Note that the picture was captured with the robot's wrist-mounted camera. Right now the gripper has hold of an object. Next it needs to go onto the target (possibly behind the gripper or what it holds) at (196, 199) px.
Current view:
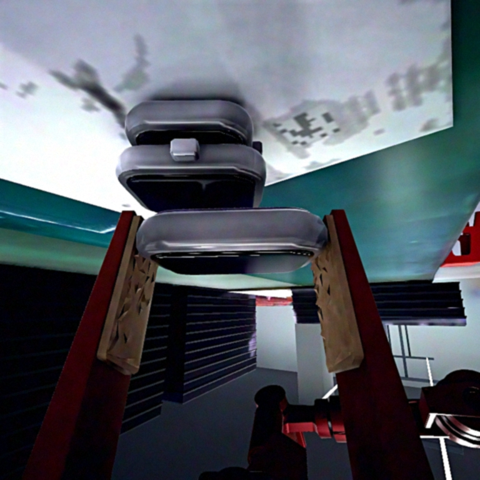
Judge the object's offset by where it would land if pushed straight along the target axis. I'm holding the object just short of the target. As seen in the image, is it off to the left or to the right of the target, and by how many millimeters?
To the right, 13 mm
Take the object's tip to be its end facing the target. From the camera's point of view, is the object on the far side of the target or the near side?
The near side
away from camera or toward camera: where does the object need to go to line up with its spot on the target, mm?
away from camera, 15 mm
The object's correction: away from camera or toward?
Away from the camera.
